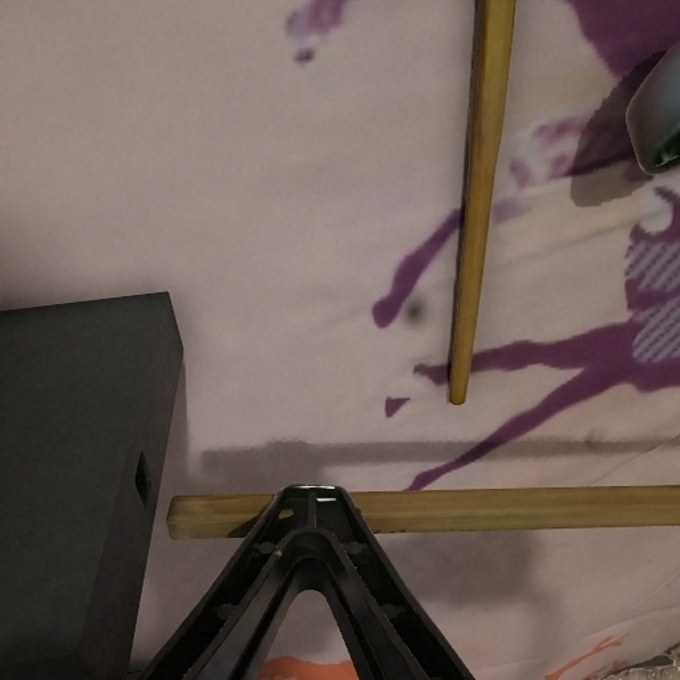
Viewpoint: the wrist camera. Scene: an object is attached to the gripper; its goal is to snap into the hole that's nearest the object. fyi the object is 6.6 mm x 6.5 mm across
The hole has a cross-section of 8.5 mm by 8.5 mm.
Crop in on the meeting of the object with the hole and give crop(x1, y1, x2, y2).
crop(120, 450, 350, 680)
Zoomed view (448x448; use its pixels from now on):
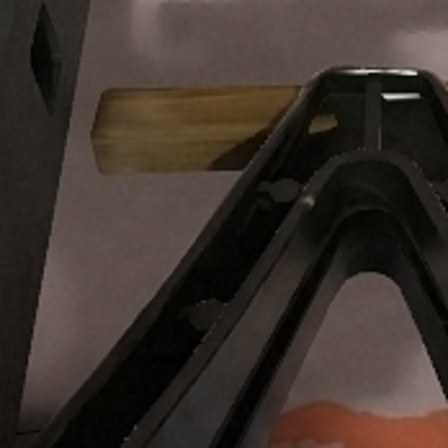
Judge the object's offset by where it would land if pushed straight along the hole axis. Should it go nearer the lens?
Yes
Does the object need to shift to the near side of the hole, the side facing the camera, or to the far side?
near
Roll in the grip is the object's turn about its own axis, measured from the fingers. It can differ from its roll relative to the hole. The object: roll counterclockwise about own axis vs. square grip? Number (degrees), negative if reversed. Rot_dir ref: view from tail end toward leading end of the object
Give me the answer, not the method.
1
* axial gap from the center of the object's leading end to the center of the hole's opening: 2.2 mm
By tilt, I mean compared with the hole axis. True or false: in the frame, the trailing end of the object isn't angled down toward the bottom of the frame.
False
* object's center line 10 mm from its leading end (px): (194, 129)
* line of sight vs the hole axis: 74°
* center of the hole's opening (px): (47, 58)
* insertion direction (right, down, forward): [-0.99, 0.13, -0.08]
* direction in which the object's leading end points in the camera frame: [-1.00, 0.00, -0.06]
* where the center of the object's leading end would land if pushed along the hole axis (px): (76, 134)
